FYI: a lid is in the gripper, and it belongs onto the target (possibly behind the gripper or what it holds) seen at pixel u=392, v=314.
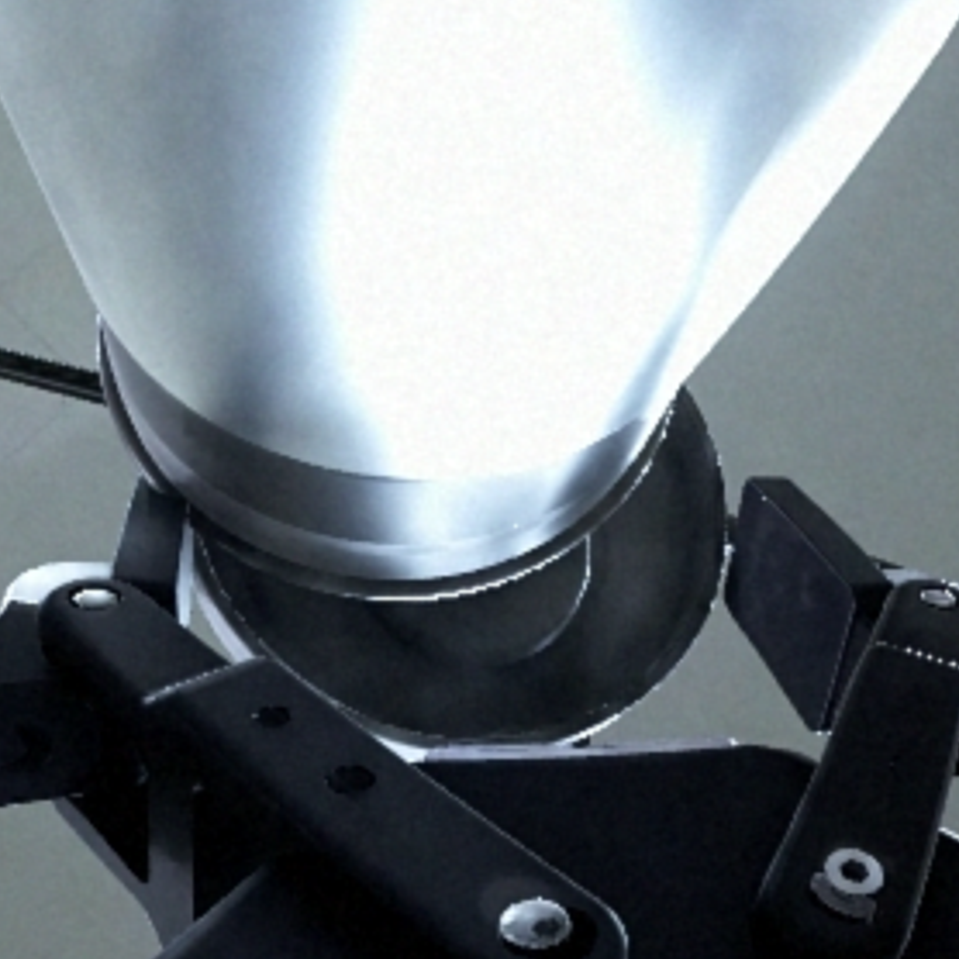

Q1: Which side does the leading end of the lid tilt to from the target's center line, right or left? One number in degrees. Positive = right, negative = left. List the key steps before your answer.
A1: Leading end at (466, 469)
10 mm back along its center line: (453, 497)
If it were straight, that would be at (458, 493)
The difference has a component of 4.6 px left
At about 6.28 px/mm, that's 4.6 / 6.28 = 0.7 mm
Its back end leans asin(0.7 / 10) = 4° that way, so its leading end points right
Answer: 4
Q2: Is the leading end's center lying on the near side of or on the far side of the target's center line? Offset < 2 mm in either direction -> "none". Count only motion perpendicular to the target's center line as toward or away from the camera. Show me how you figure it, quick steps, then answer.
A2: Leading end at (466, 469), target at (392, 314)
Gap along the axis ≈ 19.2 mm
Pushed straight on, it lands at (484, 415)
Its miss has a component of 79.1 px to the near side
Scale that way ≈ 6.37 px/mm
Offset = 79.1 / 6.37 = 12.4 mm
Answer: Near side
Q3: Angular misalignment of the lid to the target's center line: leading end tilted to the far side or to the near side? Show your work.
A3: Leading end at (466, 469)
10 mm back along its center line: (453, 497)
If it were straight, that would be at (458, 493)
The difference has a component of 5.8 px to the near side
At about 5.84 px/mm, that's 5.8 / 5.84 = 1.0 mm
Its back end leans asin(1.0 / 10) = 6° that way, so its leading end points to the far side
Answer: Far side
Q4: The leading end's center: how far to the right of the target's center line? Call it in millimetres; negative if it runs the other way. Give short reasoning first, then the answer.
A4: Leading end at (466, 469), target at (392, 314)
Gap along the axis ≈ 19.2 mm
Pushed straight on, it lands at (484, 415)
Its miss has a component of 111.9 px right
Scale that way ≈ 7.22 px/mm
Offset = 111.9 / 7.22 = 15.5 mm
Answer: 15.5
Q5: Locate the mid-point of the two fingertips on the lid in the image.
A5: (461, 503)
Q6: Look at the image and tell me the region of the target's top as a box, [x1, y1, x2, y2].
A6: [100, 92, 676, 602]
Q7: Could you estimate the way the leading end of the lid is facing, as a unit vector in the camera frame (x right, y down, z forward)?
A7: [0.09, -0.57, -0.82]
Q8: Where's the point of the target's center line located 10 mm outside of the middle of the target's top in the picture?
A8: (388, 348)
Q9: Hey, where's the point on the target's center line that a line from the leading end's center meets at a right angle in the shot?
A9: (384, 376)
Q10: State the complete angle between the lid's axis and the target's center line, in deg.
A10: 7 degrees
